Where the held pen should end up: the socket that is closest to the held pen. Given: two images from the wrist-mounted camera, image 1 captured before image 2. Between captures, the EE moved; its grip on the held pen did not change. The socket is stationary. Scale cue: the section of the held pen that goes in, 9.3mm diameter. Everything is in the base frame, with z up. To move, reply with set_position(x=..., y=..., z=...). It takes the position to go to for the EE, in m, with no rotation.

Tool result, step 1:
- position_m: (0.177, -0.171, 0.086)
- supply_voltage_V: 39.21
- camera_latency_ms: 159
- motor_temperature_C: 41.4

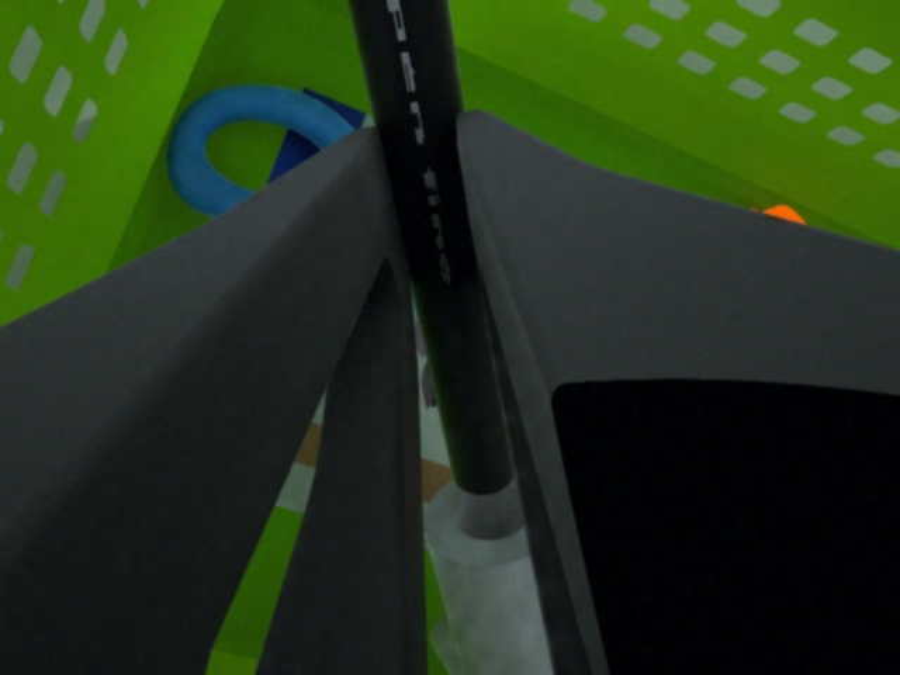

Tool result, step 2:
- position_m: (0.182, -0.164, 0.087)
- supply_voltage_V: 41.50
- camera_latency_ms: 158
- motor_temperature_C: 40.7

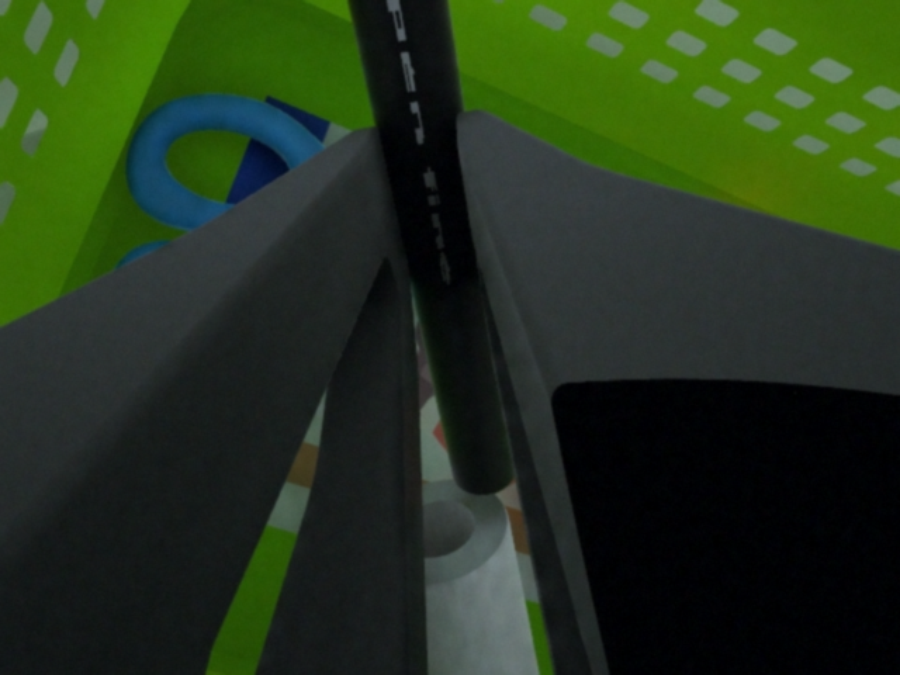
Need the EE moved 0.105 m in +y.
set_position(x=0.182, y=-0.059, z=0.087)
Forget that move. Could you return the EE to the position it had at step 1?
set_position(x=0.177, y=-0.171, z=0.086)
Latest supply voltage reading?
41.50 V
